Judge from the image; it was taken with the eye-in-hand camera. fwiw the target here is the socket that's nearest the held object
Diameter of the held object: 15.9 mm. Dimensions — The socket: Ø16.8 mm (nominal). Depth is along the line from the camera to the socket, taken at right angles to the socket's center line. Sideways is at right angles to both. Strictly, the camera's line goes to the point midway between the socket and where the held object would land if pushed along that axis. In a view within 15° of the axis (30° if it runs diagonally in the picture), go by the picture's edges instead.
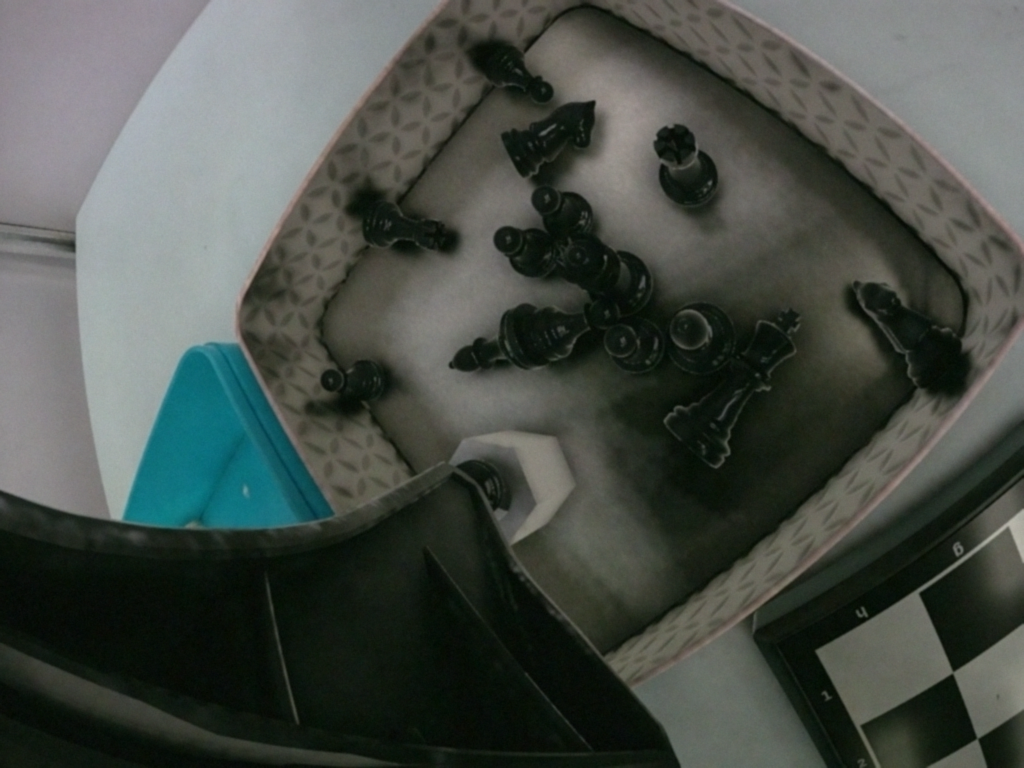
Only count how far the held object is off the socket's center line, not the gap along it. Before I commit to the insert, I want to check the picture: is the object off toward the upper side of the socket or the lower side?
It's off toward the upper side in the picture.

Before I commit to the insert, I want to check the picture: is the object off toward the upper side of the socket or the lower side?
It's off toward the upper side in the picture.

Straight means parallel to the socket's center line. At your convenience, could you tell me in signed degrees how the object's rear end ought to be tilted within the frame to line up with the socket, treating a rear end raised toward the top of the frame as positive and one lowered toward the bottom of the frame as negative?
+5°
